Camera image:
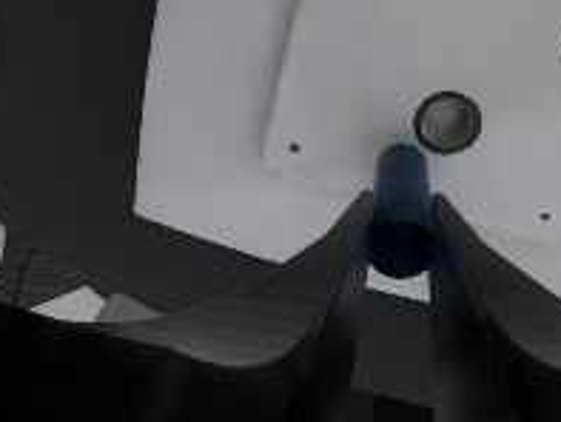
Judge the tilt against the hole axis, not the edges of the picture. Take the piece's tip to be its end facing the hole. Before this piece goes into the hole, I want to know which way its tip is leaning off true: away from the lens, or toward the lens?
Away from the lens
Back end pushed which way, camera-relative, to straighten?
Away from the camera.
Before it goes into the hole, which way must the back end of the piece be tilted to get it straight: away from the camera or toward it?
The back end must be tilted 5° away from the camera.
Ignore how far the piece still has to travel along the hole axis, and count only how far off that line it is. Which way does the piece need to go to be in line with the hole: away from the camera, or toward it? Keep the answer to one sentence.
It needs to go toward the camera.
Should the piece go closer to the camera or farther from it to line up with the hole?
Closer
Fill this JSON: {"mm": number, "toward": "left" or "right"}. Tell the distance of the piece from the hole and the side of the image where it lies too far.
{"mm": 15.6, "toward": "left"}
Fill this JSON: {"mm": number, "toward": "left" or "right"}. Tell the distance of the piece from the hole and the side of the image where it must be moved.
{"mm": 15.6, "toward": "right"}
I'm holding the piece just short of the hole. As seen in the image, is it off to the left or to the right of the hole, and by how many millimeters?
To the left, 15.6 mm
